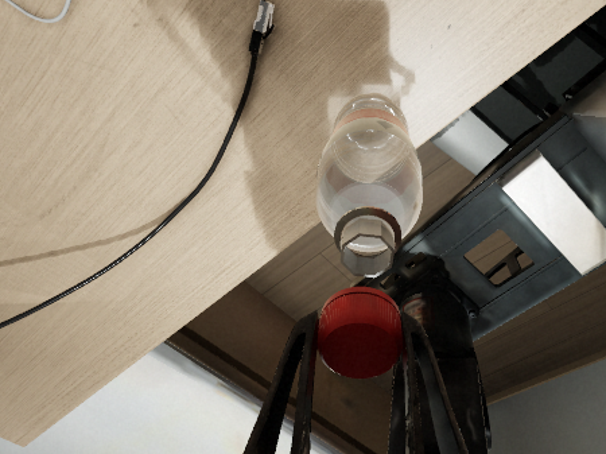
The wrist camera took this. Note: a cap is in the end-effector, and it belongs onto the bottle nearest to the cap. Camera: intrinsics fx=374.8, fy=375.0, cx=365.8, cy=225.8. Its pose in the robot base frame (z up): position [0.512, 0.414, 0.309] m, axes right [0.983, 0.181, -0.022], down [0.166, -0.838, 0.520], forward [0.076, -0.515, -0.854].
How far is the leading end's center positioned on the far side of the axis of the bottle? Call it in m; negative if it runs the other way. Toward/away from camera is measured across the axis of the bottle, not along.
0.0058
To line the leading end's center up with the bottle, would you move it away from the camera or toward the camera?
Toward
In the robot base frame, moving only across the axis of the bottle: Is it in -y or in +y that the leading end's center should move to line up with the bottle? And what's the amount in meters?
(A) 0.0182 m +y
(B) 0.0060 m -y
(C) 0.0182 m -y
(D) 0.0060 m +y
D
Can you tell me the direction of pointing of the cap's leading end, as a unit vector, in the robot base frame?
[0.00, -0.08, -1.00]
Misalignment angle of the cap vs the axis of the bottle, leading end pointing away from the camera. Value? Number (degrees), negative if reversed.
4.5
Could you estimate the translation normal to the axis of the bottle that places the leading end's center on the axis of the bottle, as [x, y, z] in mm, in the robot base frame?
[0.8, 6.0, 0.0]
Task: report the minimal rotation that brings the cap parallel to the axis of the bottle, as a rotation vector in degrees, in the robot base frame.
[5, 0, 0]
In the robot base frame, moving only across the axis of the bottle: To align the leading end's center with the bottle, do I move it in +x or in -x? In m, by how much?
+x, 0.0008 m
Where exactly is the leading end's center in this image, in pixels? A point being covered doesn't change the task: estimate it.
[360, 318]
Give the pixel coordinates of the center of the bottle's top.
[367, 256]
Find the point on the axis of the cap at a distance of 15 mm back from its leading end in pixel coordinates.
[359, 347]
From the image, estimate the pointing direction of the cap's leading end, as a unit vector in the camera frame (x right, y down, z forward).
[0.01, -0.45, 0.89]
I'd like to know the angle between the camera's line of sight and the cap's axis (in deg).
40.8 deg
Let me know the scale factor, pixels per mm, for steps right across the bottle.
2.2
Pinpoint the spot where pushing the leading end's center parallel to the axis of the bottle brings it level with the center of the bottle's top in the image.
[363, 266]
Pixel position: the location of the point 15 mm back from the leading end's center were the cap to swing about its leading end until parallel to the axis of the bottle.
[359, 350]
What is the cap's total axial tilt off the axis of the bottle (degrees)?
4.5 deg
